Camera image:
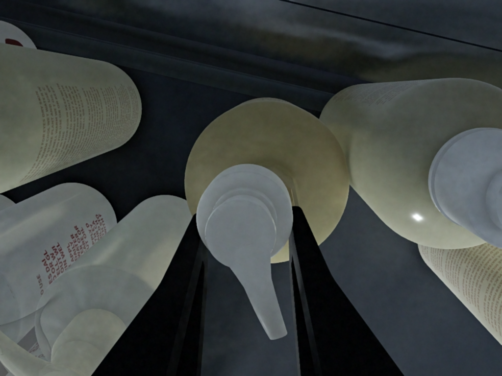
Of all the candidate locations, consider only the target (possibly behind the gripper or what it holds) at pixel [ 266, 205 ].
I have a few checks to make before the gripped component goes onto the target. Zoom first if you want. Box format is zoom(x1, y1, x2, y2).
zoom(160, 130, 320, 290)
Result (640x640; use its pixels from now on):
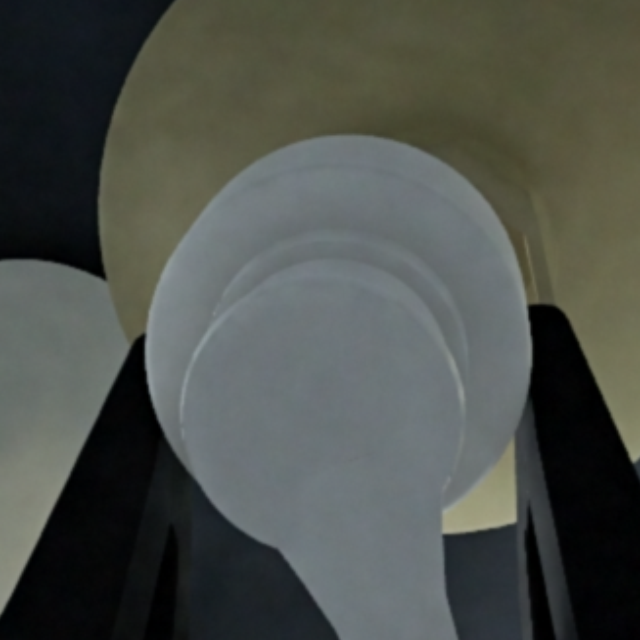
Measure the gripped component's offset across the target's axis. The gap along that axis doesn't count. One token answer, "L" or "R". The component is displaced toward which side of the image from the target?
L
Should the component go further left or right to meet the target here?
right
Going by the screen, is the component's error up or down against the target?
The error is up on the screen.
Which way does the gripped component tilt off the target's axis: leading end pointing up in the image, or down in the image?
down
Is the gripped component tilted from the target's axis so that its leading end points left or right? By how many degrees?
right, 0.2°
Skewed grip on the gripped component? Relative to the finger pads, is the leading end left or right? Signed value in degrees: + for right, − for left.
+1.3
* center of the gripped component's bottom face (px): (349, 308)
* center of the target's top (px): (426, 300)
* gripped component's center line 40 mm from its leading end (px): (321, 422)
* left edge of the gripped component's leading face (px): (176, 307)
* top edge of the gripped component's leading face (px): (350, 134)
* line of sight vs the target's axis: 14.2°
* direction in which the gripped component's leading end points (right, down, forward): [0.04, -0.14, 0.99]
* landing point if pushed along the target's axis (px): (354, 281)
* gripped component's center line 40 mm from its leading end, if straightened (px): (323, 467)
